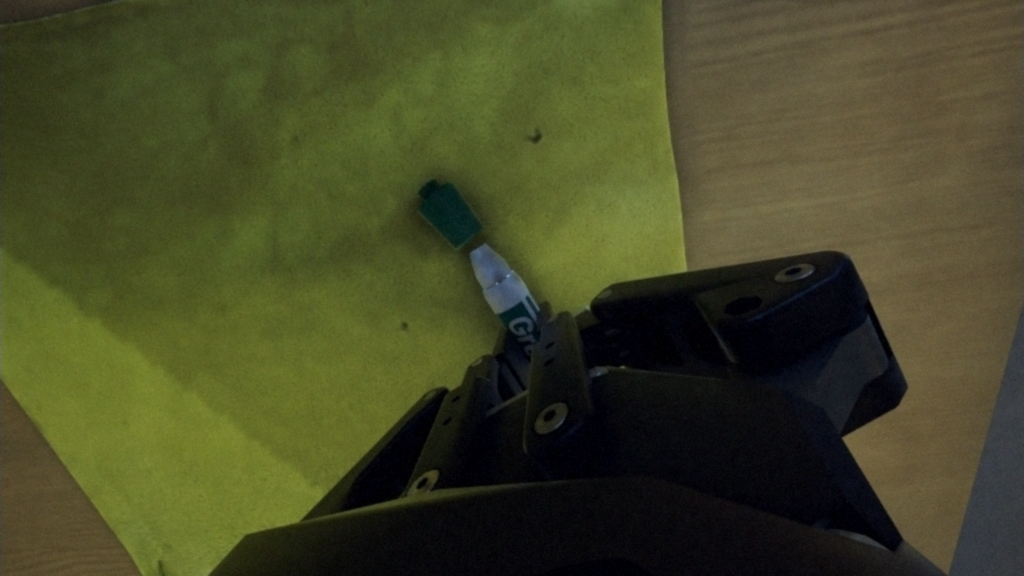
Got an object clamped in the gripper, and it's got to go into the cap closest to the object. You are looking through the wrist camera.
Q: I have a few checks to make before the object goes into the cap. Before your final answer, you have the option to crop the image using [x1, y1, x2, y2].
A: [440, 200, 570, 330]
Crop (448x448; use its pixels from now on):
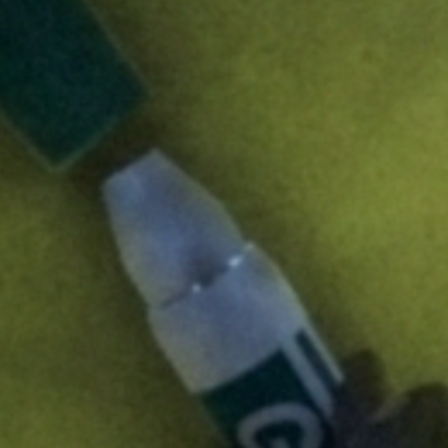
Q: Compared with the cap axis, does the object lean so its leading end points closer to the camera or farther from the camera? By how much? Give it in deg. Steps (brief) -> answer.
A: Leading end at [128, 166]
30 mm back along its center line: [257, 366]
If it were straight, that would be at [280, 346]
The difference has a component of 2.3 px closer to the camera
At about 2.0 px/mm, that's 2.3 / 2.0 = 1.2 mm
Its back end leans asin(1.2 / 30) = 2° that way, so its leading end points farther from the camera
Answer: 2° farther
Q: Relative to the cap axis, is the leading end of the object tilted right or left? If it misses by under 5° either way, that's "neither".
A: right
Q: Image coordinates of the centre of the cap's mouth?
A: [105, 134]
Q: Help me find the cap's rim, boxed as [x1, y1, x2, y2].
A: [60, 97, 149, 172]
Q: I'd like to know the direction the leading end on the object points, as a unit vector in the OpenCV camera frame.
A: [-0.53, -0.83, -0.17]
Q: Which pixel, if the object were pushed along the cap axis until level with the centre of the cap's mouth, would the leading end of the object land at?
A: [103, 136]
